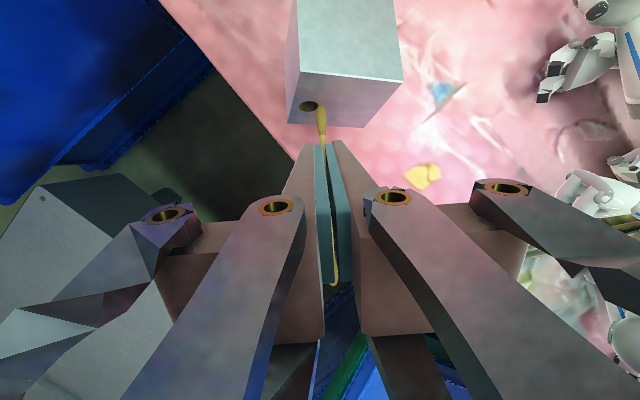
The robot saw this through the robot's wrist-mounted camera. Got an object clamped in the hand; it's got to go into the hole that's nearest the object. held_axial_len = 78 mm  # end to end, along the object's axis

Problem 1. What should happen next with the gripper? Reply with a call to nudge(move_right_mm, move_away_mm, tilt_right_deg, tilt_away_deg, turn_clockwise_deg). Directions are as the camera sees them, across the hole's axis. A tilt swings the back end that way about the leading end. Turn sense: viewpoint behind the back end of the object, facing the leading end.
nudge(-5.2, 3.0, -1, -7, 0)
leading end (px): [320, 105]
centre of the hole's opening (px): [308, 106]
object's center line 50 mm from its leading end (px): [328, 219]
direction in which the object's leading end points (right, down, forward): [-0.07, -0.99, 0.07]
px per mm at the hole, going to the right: 2.2
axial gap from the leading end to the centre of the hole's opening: 2 mm
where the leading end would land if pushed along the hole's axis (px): [320, 102]
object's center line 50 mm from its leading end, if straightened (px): [327, 218]
